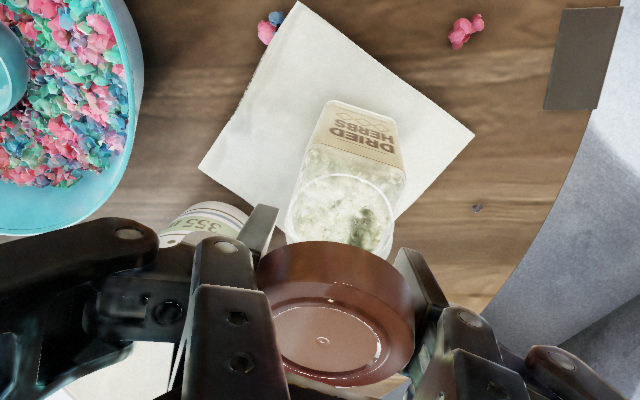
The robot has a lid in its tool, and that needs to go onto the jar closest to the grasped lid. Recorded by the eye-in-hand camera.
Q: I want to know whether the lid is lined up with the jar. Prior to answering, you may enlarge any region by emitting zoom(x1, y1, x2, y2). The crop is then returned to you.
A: zoom(180, 70, 510, 400)
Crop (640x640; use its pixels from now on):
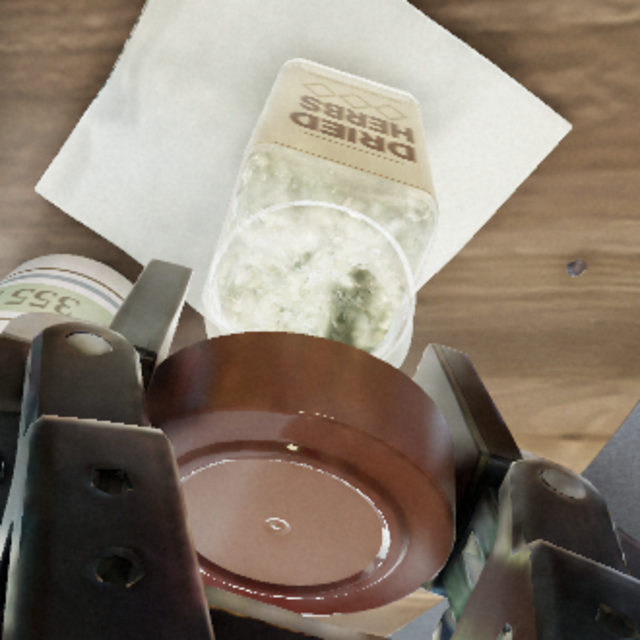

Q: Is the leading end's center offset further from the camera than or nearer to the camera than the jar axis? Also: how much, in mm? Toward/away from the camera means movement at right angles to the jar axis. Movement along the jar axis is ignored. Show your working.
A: Leading end at (288, 448), jar at (307, 325)
Gap along the axis ≈ 36.1 mm
Pushed straight on, it lands at (308, 312)
Its miss has a component of 12.4 px nearer to the camera
Scale that way ≈ 4.69 px/mm
Offset = 12.4 / 4.69 = 2.6 mm
Answer: 2.6 mm nearer

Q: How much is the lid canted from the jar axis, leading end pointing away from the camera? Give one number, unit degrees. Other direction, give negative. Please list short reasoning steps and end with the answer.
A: If it were straight, the lid would be seen about 42° from end-on
It's seen about 52° from end-on
Its rear end leans 52 - 42 = 10° further from the camera, so its leading end points nearer to the camera
Answer: -10
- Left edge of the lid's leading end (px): (131, 422)
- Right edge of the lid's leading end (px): (450, 475)
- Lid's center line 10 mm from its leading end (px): (279, 510)
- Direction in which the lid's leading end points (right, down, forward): [0.14, -0.60, 0.79]
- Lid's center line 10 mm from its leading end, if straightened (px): (281, 501)
